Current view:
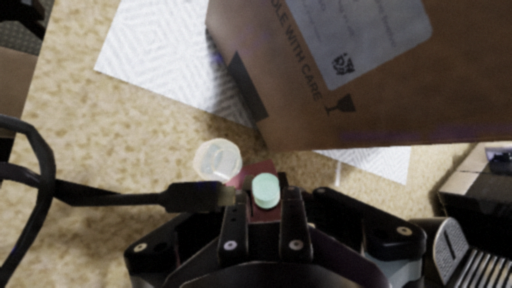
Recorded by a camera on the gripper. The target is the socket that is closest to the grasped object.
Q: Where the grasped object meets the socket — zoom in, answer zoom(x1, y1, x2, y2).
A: zoom(230, 150, 330, 250)
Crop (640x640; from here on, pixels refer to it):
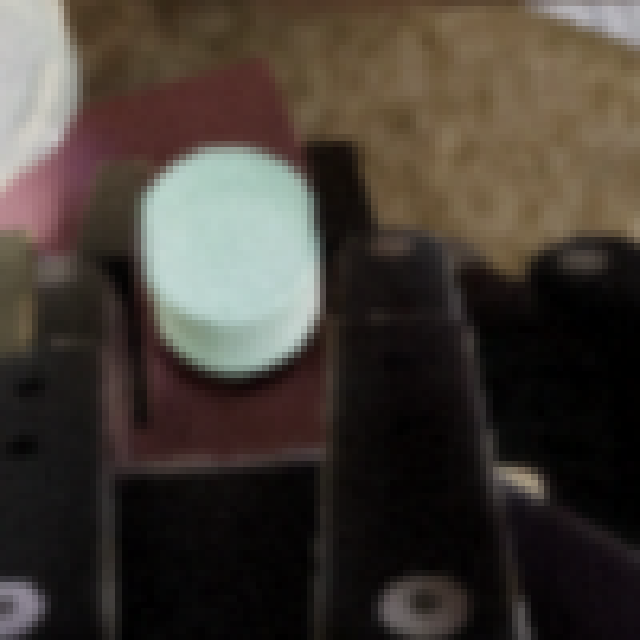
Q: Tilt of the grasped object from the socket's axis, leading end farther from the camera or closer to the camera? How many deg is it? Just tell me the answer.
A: Closer, 2.4 degrees
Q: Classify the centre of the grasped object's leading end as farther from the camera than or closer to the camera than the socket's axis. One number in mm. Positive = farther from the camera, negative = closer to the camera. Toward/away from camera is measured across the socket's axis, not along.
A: 0
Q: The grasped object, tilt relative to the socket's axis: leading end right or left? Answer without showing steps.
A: Right
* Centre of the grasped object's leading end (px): [235, 289]
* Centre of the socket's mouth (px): [229, 303]
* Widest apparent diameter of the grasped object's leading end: 169 px
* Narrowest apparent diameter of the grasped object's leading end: 162 px
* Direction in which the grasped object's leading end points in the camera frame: [0.10, 0.60, 0.79]
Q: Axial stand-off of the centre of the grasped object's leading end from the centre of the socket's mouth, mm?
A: Hard to tell from this far: roughly 2 to 22 mm. A closer look would help.
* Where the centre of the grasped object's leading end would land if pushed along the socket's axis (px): [233, 304]
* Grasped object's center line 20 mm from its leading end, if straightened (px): [241, 238]
